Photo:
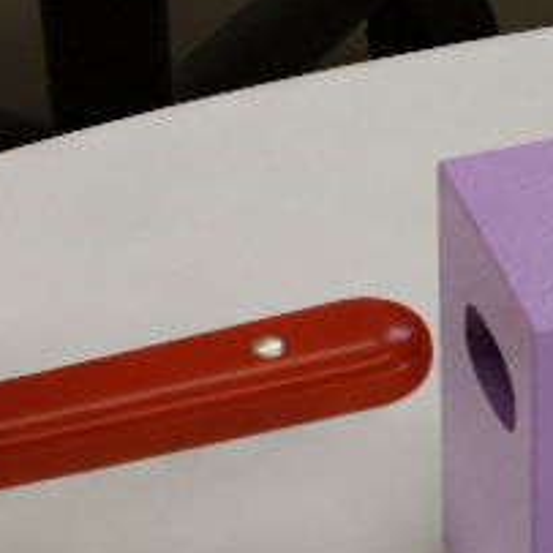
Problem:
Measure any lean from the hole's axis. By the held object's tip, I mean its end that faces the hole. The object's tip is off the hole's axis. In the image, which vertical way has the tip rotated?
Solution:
Up

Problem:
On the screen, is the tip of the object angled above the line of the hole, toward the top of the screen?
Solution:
Yes

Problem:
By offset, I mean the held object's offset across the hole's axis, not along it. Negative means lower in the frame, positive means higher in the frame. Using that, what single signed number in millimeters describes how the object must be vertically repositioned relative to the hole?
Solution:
-5 mm

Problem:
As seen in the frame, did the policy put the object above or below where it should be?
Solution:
Above

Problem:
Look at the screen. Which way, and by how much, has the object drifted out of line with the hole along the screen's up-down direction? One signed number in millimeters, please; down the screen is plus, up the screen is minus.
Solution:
-5 mm

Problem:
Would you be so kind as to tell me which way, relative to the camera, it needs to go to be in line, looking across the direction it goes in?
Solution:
Away from the camera

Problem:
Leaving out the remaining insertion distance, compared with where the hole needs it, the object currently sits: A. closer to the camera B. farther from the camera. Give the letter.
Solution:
A

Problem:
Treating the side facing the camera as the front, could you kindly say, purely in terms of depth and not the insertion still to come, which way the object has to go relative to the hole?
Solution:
Toward the back

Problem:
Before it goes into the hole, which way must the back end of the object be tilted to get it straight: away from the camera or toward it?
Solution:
The back end must be tilted 3° toward the camera.
